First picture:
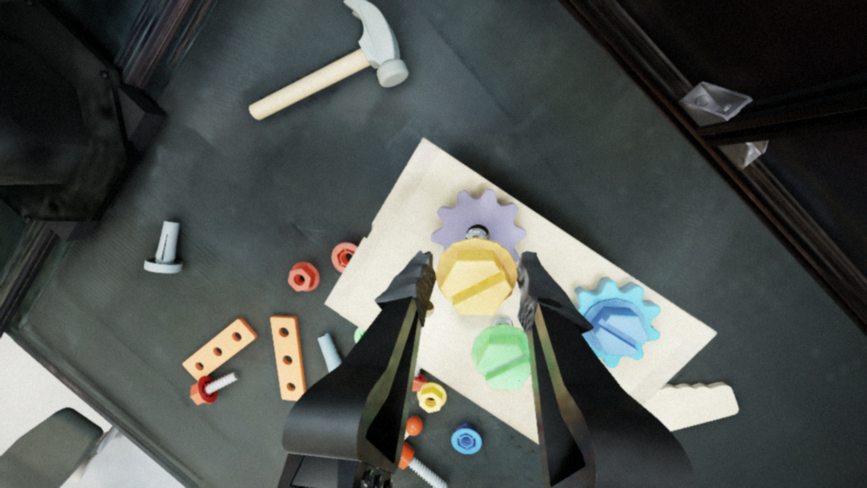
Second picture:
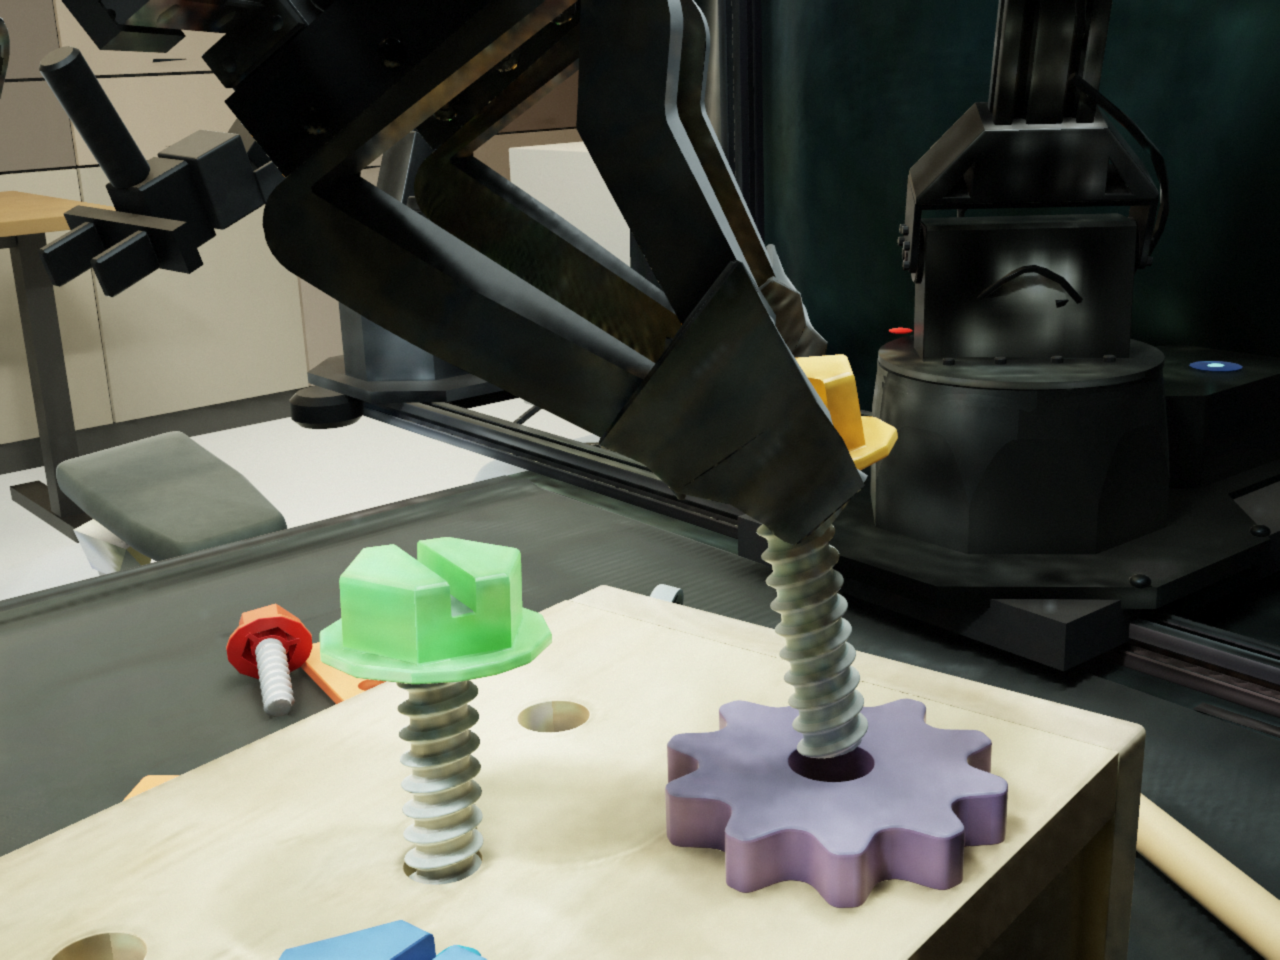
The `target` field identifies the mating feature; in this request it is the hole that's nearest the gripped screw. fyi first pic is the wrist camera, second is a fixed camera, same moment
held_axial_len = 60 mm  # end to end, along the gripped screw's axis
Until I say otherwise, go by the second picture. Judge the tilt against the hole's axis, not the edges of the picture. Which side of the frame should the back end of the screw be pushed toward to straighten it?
Right
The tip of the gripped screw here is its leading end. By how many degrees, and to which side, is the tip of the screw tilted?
9° to the right
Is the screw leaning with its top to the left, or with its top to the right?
Top to the left
